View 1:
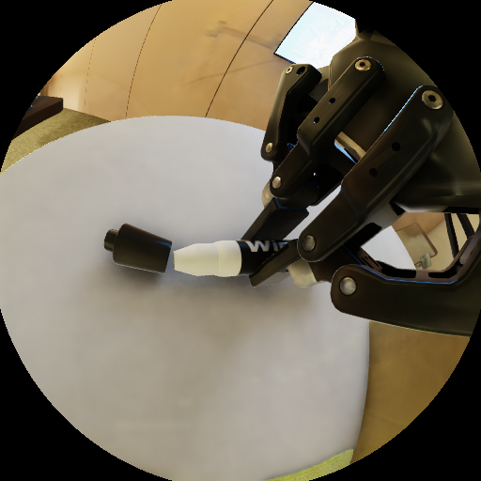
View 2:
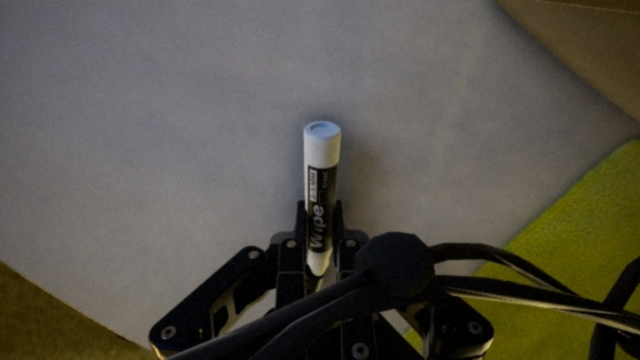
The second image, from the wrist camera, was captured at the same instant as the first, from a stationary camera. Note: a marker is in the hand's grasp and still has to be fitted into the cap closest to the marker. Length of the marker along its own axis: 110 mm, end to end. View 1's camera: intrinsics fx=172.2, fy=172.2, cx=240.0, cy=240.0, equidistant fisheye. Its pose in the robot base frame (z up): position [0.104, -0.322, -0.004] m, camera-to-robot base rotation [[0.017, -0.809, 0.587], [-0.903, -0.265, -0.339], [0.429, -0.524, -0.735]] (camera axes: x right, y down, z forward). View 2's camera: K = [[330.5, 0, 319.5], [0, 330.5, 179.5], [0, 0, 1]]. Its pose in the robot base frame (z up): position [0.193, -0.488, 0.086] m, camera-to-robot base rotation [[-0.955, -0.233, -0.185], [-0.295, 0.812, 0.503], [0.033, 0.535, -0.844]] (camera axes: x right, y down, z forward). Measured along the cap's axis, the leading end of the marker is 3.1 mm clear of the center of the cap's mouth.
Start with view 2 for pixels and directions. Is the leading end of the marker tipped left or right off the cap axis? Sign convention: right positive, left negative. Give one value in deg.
13
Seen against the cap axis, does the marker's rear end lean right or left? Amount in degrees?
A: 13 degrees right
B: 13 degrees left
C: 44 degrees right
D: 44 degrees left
B
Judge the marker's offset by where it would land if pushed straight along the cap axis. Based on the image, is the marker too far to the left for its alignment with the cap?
No
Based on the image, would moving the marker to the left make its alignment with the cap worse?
No
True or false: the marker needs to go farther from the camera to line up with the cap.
True
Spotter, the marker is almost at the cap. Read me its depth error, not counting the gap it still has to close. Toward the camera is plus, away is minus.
+2 mm
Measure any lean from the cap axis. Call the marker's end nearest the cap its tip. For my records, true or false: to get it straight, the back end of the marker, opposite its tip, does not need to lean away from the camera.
False
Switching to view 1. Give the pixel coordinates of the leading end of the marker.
(173, 260)
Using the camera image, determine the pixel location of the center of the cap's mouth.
(167, 257)
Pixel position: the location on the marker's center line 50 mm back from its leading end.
(269, 256)
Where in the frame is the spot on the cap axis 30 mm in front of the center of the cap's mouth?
(228, 272)
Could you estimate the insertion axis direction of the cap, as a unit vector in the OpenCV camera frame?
[-0.90, -0.27, -0.35]
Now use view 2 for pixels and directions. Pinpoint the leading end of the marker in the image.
(318, 271)
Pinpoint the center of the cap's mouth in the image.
(314, 271)
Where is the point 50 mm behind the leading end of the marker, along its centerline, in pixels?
(319, 217)
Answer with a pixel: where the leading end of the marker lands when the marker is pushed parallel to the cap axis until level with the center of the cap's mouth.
(316, 274)
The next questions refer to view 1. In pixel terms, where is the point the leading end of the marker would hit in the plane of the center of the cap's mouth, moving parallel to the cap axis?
(167, 258)
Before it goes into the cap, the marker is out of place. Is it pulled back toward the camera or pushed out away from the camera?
Pulled back
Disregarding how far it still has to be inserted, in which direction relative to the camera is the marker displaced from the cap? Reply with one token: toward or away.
toward
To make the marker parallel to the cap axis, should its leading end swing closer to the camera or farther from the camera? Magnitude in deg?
Farther, 3 degrees
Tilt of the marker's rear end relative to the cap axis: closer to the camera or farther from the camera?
Farther
